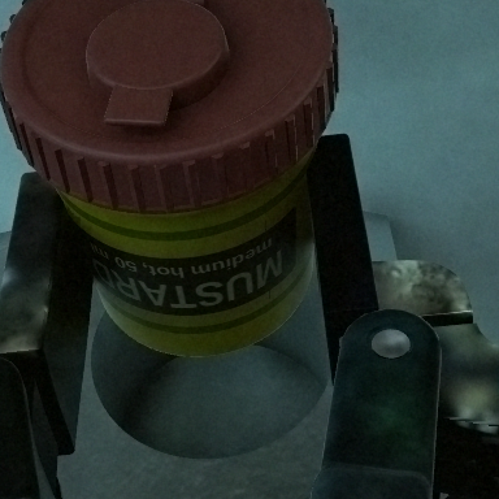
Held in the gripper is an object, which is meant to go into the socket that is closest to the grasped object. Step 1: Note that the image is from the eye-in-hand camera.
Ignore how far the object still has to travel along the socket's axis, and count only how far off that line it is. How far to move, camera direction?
0.8 mm toward the camera.

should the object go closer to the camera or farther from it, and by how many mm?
closer to the camera, 0.8 mm

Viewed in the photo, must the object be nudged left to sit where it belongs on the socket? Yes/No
Yes

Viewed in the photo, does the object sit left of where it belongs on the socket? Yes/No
No
